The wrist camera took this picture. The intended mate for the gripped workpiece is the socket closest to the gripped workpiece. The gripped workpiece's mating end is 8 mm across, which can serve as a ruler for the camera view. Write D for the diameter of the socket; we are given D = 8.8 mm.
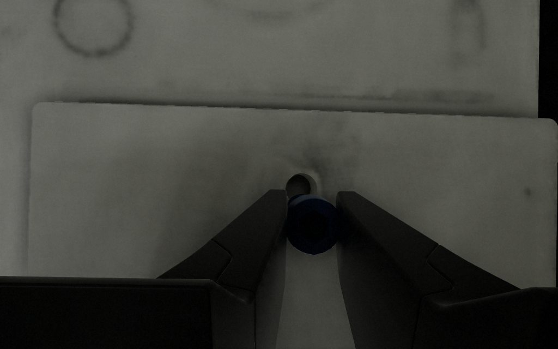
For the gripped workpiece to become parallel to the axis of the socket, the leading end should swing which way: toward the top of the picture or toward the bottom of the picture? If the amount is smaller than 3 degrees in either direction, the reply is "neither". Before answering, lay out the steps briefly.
Leading end at [300, 208]
20 mm back along its center line: [309, 220]
If it were straight, that would be at [309, 213]
The difference has a component of 7.4 px toward the bottom of the picture
At about 4.24 px/mm, that's 7.4 / 4.24 = 1.7 mm
Its back end leans asin(1.7 / 20) = 5° that way, so its leading end points toward the top of the picture
Answer: Down

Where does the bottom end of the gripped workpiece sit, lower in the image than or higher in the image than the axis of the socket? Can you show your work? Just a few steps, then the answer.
Leading end at [300, 208], socket at [301, 189]
Gap along the axis ≈ 1.7 mm
Pushed straight in, it lands at [299, 207]
Its miss has a component of 18.5 px toward the bottom of the picture
Scale that way ≈ 3.55 px/mm
Offset = 18.5 / 3.55 = 5.2 mm
Answer: Lower

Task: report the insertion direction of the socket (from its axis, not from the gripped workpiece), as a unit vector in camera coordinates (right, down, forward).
[-0.07, 0.01, 1.00]

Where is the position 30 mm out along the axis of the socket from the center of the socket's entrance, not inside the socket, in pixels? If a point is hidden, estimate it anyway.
[317, 192]
